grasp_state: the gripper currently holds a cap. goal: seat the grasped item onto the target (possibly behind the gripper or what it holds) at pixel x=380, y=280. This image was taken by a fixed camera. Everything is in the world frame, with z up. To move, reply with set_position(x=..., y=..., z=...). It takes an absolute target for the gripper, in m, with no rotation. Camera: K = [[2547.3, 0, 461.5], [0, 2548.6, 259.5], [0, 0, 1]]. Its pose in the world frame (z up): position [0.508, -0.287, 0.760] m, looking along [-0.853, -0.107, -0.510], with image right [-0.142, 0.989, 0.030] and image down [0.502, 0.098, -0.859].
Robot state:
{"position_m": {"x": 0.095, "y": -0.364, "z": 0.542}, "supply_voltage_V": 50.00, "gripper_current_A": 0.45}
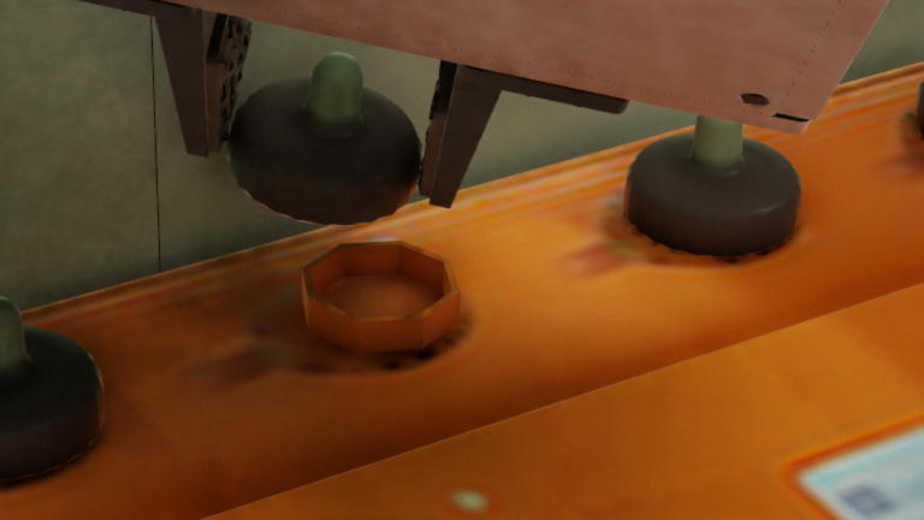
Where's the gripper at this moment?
{"x": 0.095, "y": -0.364, "z": 0.542}
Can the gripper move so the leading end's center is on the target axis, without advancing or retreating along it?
set_position(x=0.100, y=-0.352, z=0.542)
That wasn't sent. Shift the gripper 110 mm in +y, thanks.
set_position(x=0.095, y=-0.254, z=0.542)
